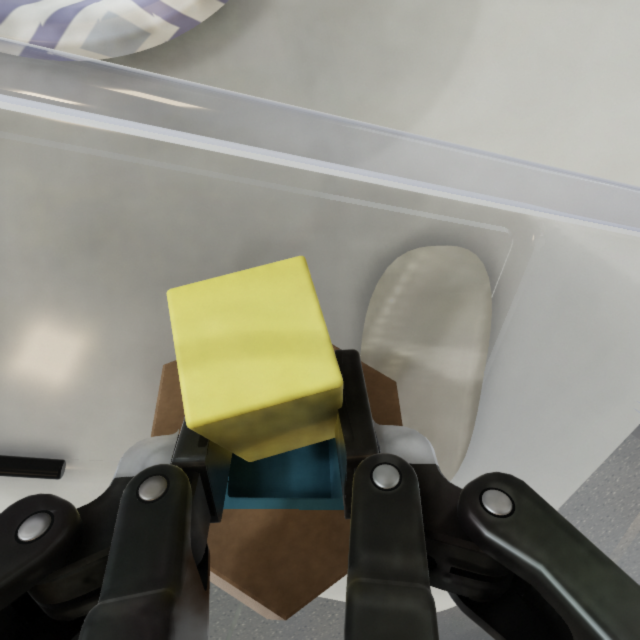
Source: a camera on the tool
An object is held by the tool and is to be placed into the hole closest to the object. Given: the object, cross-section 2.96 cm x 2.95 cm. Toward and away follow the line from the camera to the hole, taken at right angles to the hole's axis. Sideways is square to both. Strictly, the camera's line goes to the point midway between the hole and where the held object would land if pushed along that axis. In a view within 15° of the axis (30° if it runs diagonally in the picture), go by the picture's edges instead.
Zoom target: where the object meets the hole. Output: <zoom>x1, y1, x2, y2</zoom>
<zoom>140, 180, 490, 530</zoom>
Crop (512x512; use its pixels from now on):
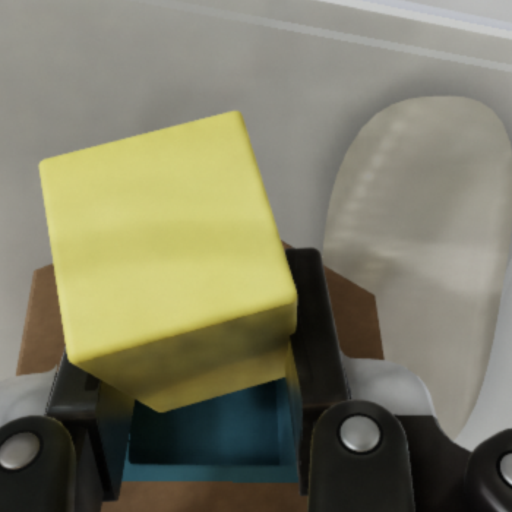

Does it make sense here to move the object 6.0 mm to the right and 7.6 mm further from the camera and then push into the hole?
No. That move goes the wrong way. Tilt the object's tail end 10.4° to the right and 15.7° further from the camera, pivoting on its leading end. Roll it 14.2° clockwise, as seen from its tail end. Move the object 6.0 mm to the right and 7.6 mm nearer to the camera. Then slide it straight in.

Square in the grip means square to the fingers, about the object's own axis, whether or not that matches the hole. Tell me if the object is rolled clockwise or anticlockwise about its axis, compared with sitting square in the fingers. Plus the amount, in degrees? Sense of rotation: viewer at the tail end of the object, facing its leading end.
anticlockwise, 12.7°

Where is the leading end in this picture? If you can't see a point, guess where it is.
(210, 327)

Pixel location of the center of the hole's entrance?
(214, 380)

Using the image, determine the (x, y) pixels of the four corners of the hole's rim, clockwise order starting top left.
(139, 302), (286, 312), (296, 465), (127, 464)

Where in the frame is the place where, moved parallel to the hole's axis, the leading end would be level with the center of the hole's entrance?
(205, 339)
